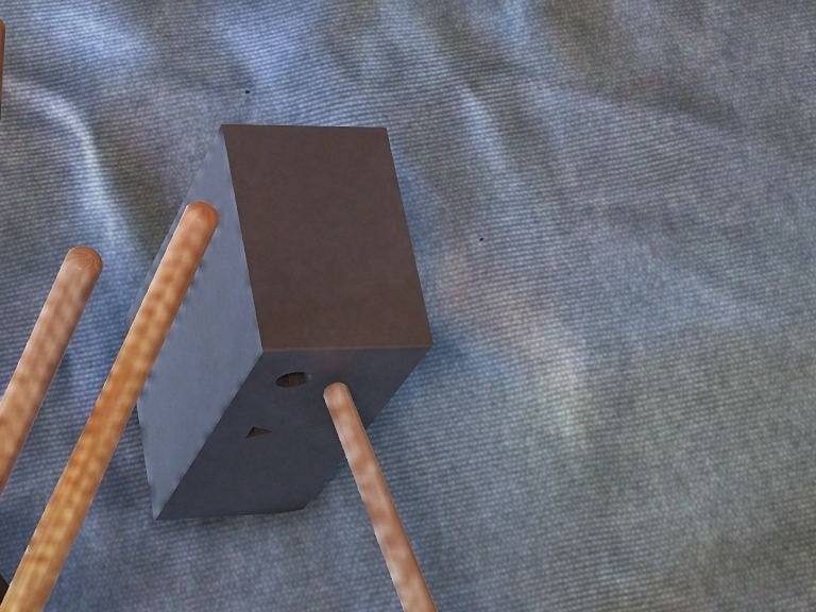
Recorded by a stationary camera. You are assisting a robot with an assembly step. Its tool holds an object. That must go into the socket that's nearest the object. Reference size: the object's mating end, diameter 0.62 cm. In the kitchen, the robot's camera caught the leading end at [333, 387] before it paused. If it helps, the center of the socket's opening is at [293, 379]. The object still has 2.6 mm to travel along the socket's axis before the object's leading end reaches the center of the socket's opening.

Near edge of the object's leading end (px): [332, 380]
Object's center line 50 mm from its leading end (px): [408, 578]
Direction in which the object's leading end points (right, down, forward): [-0.33, -0.78, 0.53]
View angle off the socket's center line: 67°
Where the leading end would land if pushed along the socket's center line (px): [331, 376]
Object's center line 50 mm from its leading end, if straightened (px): [375, 601]

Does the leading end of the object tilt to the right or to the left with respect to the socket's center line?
Left

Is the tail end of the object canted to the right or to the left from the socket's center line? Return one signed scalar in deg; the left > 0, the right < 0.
-9

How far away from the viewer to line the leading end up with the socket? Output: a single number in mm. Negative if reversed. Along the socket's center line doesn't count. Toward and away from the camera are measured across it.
-2.5

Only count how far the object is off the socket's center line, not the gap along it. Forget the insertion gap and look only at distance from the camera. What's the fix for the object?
Move it toward the camera.

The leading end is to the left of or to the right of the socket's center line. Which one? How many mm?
Right, 8.6 mm

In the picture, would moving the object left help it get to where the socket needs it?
Yes

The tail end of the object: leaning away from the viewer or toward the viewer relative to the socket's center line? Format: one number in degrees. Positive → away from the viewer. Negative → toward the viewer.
-9

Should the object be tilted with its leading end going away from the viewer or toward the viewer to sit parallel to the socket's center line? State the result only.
Toward
